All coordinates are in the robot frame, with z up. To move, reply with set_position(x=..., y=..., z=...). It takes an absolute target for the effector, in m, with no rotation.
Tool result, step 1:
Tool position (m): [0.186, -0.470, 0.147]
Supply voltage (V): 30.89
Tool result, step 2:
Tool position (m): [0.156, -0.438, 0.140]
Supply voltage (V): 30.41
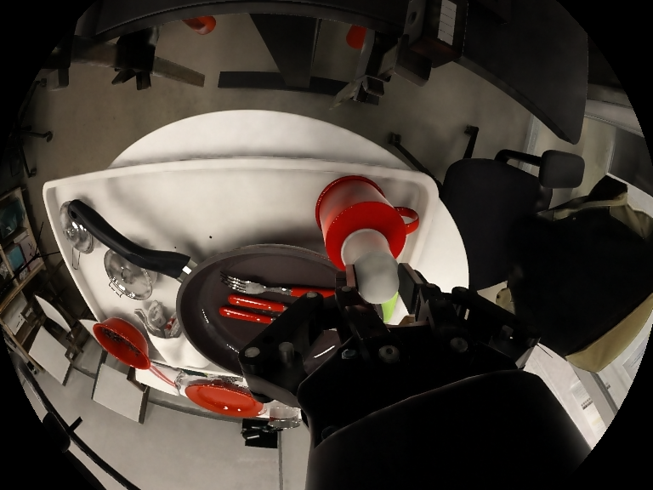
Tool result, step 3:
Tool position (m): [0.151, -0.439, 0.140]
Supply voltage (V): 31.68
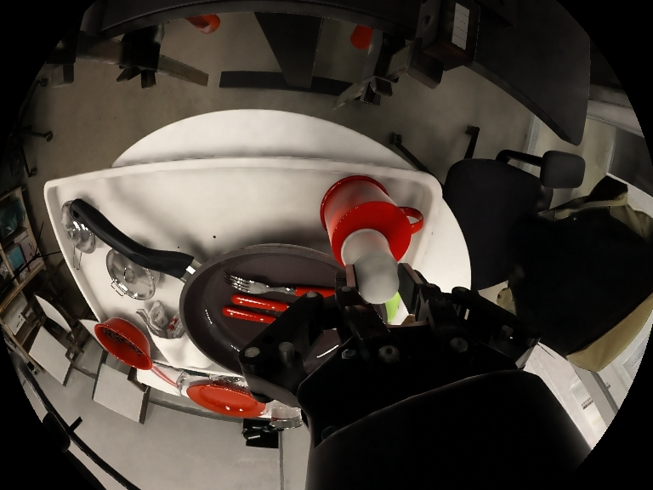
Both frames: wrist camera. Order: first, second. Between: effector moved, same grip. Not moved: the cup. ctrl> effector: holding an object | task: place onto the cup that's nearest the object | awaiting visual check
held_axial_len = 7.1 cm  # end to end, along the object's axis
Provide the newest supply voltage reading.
31.68 V
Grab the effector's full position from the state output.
[0.151, -0.439, 0.140]
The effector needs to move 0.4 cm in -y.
set_position(x=0.151, y=-0.443, z=0.140)
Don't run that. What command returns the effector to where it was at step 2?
set_position(x=0.156, y=-0.438, z=0.140)
